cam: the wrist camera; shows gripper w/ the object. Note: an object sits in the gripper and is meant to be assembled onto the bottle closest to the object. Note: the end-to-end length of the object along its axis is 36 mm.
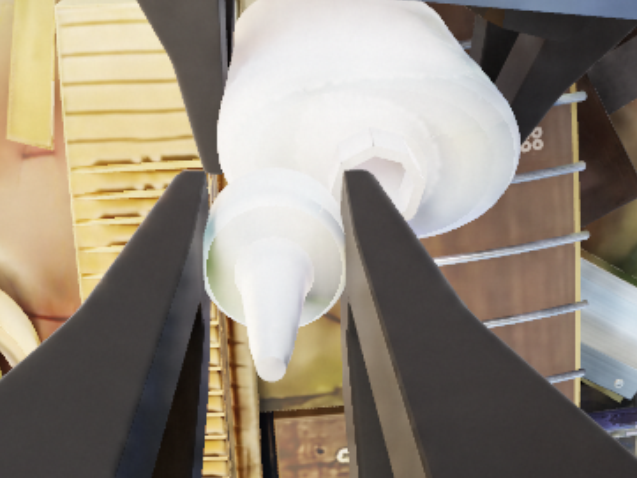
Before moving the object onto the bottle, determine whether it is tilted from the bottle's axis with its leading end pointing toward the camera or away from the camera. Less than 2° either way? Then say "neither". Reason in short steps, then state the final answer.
If it were straight, the object would be seen about 24° from end-on
It's seen about 19° from end-on
Its back end leans 24 - 19 = 5° toward the camera, so its leading end points away from the camera
So: Away

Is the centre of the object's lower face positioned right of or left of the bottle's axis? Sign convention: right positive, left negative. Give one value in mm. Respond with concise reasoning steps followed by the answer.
Leading end at (275, 234), bottle at (378, 189)
Gap along the axis ≈ 12.7 mm
Pushed straight on, it lands at (275, 195)
Its miss has a component of 102.6 px left
Scale that way ≈ 7.73 px/mm
Offset = 102.6 / 7.73 = 13.3 mm
So: -13.3
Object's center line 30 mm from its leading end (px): (272, 342)
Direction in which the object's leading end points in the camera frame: [0.01, -0.09, 1.00]
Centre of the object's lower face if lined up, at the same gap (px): (388, 228)
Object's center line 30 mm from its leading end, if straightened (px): (273, 367)
